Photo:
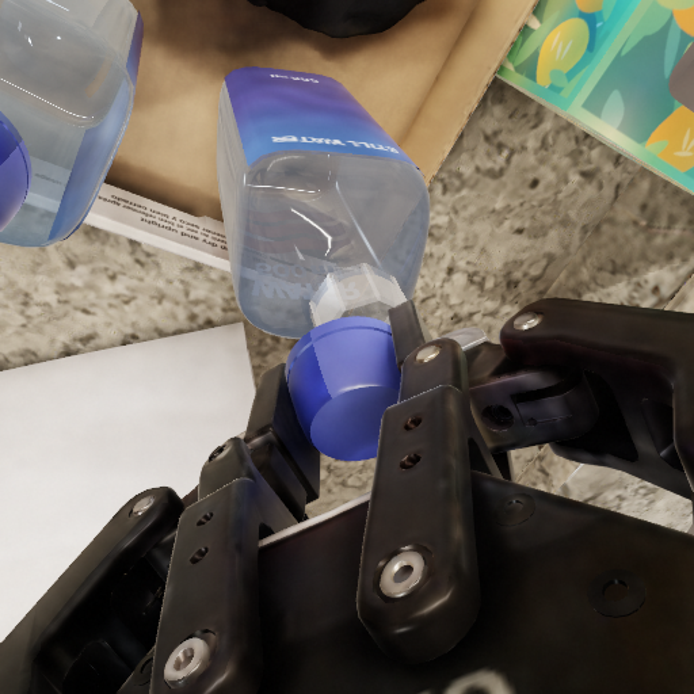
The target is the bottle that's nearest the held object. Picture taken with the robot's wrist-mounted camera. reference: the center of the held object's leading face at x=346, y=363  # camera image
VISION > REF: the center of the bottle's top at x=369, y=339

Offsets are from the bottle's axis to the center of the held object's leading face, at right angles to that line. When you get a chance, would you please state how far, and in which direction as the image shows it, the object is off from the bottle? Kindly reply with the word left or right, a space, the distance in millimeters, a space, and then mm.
left 8 mm
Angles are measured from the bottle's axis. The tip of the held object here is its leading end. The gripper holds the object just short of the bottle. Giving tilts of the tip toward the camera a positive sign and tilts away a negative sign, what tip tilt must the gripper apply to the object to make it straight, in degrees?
-4°
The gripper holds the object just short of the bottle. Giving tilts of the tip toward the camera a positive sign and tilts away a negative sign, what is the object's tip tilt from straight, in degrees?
+4°
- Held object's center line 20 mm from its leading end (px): x=362, y=420
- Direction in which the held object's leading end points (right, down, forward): [-0.19, -0.64, 0.74]
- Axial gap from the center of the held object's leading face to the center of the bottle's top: 3 mm
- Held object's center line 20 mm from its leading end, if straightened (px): x=364, y=415
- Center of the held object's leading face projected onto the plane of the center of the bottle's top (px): x=344, y=355
